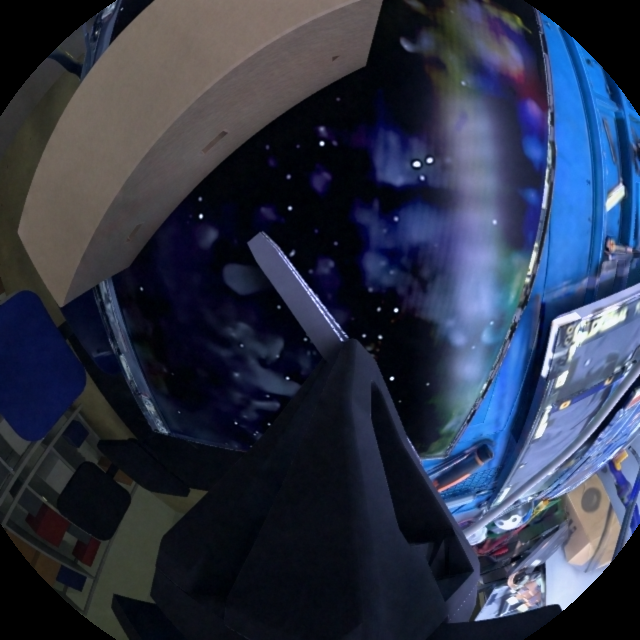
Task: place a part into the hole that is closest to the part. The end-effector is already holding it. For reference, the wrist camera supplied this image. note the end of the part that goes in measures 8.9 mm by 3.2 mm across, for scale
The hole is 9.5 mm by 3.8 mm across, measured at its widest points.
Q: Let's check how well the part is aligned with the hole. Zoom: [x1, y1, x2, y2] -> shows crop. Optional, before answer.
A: [80, 40, 350, 310]
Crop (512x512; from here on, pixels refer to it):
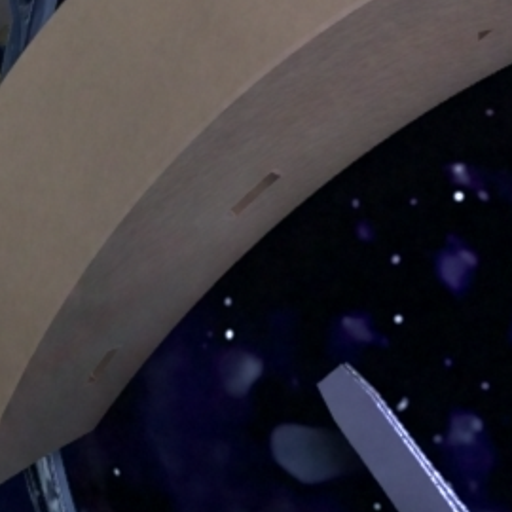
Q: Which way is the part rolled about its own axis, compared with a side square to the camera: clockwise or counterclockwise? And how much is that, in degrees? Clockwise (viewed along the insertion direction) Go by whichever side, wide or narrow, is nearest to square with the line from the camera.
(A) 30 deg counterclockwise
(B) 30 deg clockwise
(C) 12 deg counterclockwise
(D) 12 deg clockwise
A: A
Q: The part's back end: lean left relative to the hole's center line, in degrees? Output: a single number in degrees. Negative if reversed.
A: +1
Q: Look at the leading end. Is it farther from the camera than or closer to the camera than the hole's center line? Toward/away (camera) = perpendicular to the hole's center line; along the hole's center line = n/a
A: farther
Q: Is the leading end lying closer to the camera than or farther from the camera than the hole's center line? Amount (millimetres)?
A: 4.2 mm farther
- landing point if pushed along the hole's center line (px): [221, 231]
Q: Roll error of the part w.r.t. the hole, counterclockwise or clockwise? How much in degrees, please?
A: 10 deg counterclockwise
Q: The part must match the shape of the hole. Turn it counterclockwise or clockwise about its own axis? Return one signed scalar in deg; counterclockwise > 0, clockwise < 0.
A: -10
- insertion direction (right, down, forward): [-0.57, -0.74, -0.36]
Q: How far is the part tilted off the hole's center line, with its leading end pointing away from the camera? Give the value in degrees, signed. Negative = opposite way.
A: +5
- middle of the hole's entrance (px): [252, 195]
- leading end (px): [331, 373]
